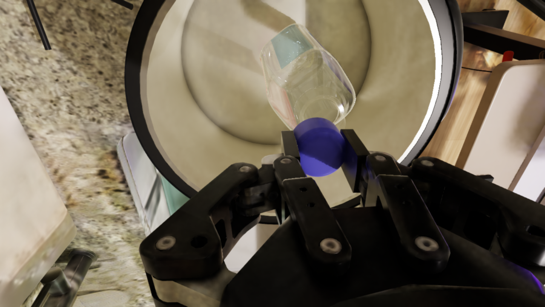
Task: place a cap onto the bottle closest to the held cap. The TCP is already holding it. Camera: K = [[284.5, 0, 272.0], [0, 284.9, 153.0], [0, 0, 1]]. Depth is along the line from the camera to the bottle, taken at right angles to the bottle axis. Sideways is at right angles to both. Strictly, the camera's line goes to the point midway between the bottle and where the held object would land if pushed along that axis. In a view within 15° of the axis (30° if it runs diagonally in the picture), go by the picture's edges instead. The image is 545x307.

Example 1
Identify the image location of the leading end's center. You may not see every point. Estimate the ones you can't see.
[314, 141]

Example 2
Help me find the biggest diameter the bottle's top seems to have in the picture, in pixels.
39

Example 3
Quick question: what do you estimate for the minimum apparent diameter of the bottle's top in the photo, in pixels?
32

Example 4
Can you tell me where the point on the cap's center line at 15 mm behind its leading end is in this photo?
[319, 152]

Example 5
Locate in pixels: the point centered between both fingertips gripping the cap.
[315, 144]

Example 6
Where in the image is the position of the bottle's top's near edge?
[320, 110]

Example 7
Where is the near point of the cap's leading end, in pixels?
[304, 120]

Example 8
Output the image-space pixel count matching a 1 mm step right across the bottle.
1.5

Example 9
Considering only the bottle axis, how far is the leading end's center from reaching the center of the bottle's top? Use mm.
16 mm

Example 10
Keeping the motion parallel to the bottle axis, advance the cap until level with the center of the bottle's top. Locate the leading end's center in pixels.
[309, 128]

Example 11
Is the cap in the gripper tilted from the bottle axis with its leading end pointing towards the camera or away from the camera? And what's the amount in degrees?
8° away

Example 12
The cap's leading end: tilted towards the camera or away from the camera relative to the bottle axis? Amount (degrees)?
8° away
